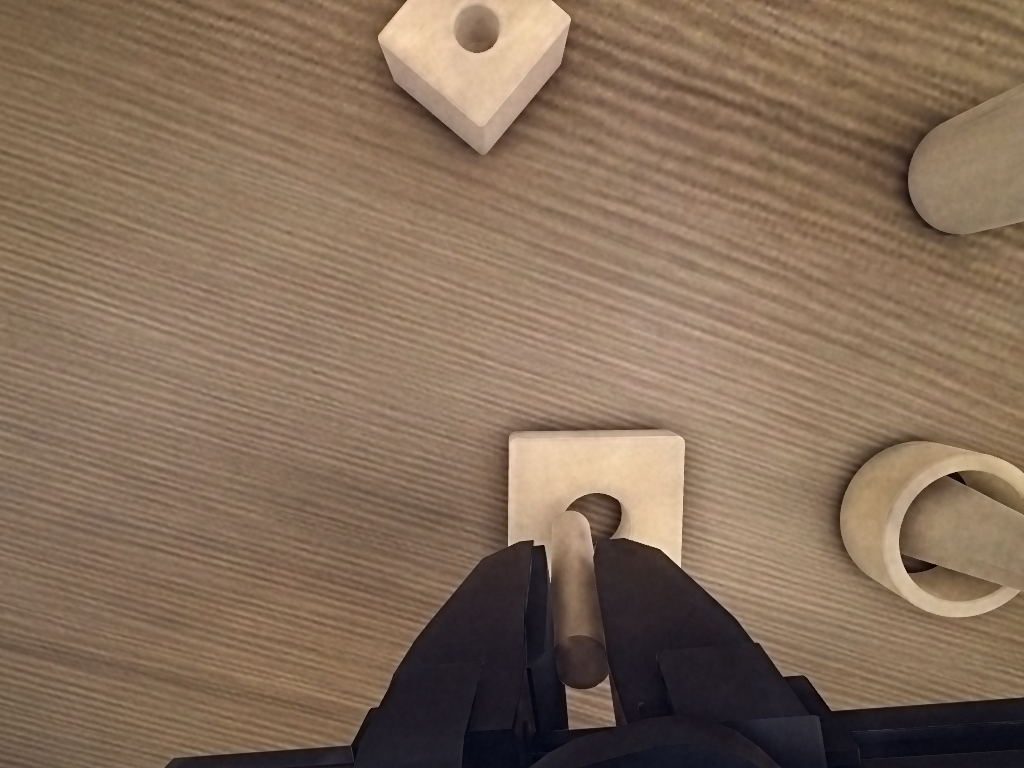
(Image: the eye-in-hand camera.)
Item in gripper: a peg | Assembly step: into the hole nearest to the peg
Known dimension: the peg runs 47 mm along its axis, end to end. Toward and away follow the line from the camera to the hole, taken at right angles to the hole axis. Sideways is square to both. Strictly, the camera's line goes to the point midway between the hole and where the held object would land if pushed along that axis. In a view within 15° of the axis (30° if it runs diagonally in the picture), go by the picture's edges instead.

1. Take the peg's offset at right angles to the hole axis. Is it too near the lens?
Yes
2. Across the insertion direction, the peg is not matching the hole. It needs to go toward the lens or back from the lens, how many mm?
Back from the lens, 5 mm.
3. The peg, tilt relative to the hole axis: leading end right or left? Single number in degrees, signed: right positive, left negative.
7
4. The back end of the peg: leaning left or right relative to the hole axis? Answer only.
Left
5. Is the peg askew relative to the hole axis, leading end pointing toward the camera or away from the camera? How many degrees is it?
0 degrees
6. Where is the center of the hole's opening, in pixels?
(596, 528)
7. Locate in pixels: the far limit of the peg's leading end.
(578, 543)
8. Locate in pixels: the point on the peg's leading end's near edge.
(562, 510)
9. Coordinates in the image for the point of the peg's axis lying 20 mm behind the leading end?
(573, 570)
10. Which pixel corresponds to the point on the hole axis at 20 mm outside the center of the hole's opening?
(615, 564)
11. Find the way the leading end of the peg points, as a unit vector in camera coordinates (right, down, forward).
[0.09, -0.14, 0.99]
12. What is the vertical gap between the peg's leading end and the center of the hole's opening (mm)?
4
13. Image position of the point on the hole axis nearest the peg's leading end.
(599, 535)
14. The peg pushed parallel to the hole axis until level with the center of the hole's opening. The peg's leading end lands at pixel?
(568, 521)
